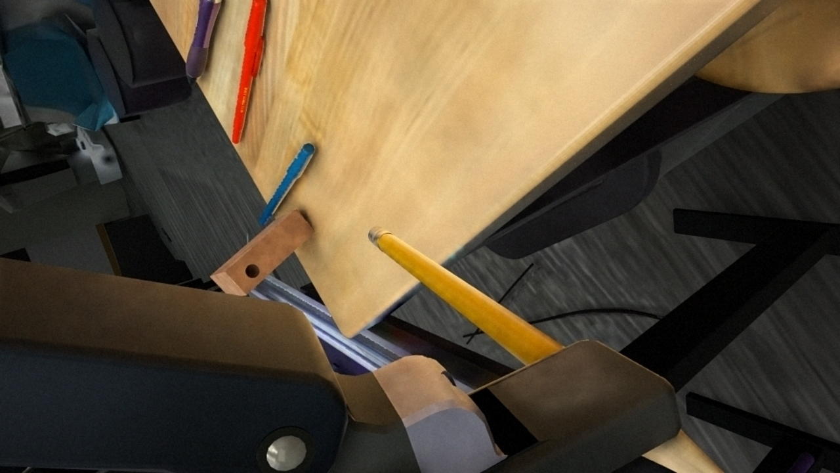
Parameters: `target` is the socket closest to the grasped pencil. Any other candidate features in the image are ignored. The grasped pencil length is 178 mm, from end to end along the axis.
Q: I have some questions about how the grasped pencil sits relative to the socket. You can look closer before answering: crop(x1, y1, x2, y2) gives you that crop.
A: crop(210, 150, 440, 380)
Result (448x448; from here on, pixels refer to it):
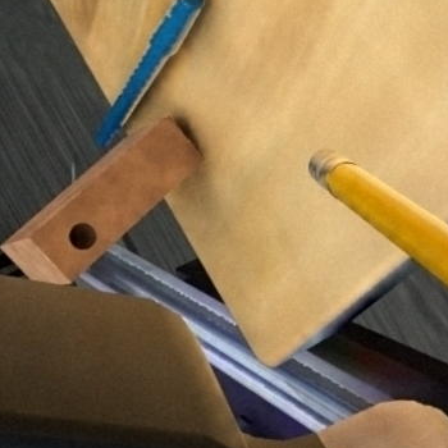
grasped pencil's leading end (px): (326, 166)
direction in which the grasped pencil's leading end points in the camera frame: [-0.33, -0.19, 0.93]
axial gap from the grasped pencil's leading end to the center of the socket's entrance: 181.3 mm
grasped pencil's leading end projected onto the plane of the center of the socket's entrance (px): (90, 231)
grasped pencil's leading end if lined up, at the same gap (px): (315, 174)
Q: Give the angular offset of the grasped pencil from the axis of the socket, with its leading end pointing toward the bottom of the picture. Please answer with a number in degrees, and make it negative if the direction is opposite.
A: -14
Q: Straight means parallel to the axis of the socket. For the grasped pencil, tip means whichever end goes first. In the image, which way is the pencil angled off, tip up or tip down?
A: Tip up
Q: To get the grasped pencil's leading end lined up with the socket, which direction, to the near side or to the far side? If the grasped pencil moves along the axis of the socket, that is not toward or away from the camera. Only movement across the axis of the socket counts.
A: near side
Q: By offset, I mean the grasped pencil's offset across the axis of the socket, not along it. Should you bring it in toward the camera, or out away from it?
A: In toward the camera
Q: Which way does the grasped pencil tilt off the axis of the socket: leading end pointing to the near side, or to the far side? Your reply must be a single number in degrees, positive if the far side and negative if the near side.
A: +16
